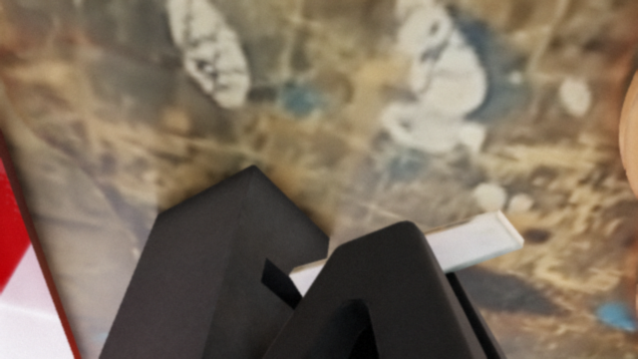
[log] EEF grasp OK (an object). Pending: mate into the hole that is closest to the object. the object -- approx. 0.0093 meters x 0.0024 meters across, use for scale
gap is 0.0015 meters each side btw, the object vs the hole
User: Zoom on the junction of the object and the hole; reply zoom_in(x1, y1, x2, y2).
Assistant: zoom_in(210, 39, 530, 359)
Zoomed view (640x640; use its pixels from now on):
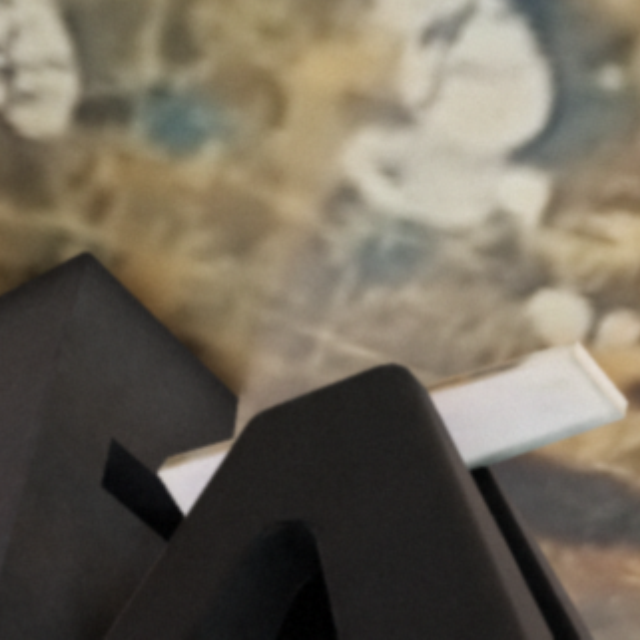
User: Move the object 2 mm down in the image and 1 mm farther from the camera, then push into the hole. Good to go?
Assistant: No. That move goes the wrong way. Swing the object's tail end 2° up in the image, pivoting on its leading end. Roll it 23° counterclockwise, as seen from its tail end. Move the object 2 mm up in the image and 1 mm farther from the camera. Then guide it straight in.
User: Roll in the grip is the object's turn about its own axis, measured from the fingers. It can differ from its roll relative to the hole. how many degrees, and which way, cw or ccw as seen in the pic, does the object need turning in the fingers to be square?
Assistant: 23° ccw
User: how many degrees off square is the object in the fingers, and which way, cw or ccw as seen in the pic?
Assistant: 23° cw
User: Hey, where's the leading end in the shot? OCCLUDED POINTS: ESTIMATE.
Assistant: [189, 509]
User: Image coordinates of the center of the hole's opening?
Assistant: [151, 499]
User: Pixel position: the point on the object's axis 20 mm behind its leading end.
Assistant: [391, 444]
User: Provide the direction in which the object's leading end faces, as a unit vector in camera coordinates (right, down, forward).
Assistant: [-0.80, 0.34, 0.50]
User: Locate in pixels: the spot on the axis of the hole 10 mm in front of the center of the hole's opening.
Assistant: [241, 464]
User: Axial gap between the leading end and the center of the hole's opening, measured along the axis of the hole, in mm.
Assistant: 4 mm
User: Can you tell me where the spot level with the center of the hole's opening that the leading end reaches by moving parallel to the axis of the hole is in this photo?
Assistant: [150, 524]
